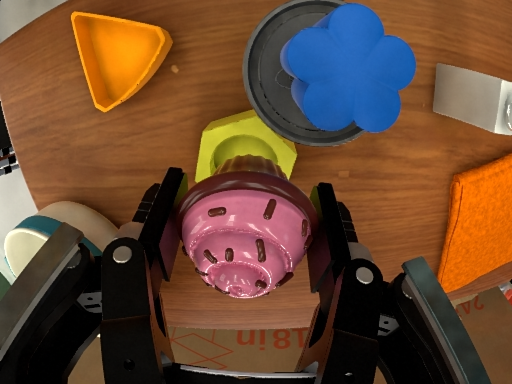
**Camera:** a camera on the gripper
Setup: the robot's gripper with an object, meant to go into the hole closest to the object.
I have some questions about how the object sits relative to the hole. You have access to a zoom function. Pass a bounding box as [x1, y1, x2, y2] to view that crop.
[150, 0, 450, 300]
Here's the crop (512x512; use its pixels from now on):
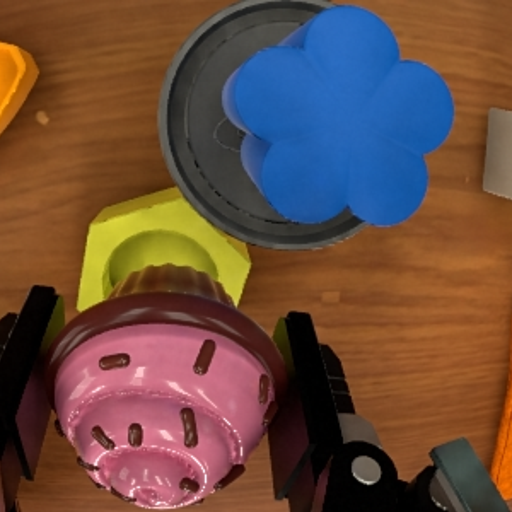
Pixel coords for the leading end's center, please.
[170, 316]
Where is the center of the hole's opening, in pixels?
[160, 286]
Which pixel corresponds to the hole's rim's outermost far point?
[152, 337]
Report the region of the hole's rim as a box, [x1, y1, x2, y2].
[102, 229, 219, 338]
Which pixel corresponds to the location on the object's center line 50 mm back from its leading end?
[157, 495]
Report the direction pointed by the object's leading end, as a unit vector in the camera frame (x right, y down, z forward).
[0.03, -0.66, 0.75]
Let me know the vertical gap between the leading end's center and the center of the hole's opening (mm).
37.9 mm
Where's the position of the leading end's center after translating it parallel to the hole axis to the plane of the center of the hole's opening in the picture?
[177, 264]
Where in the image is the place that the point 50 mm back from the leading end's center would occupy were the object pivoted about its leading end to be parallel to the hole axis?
[152, 457]
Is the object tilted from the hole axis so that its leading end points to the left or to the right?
Left
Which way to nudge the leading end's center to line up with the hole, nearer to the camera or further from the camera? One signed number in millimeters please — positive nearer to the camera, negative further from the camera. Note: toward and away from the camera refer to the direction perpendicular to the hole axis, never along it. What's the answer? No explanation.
-8.9
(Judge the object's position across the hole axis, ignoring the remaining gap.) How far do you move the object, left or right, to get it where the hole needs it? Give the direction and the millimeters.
4.3 mm left
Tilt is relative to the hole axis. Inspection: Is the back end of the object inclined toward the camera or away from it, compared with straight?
The back end is inclined 13° away from the camera.
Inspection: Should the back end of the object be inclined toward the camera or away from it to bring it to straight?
The back end should be inclined 13° toward the camera.
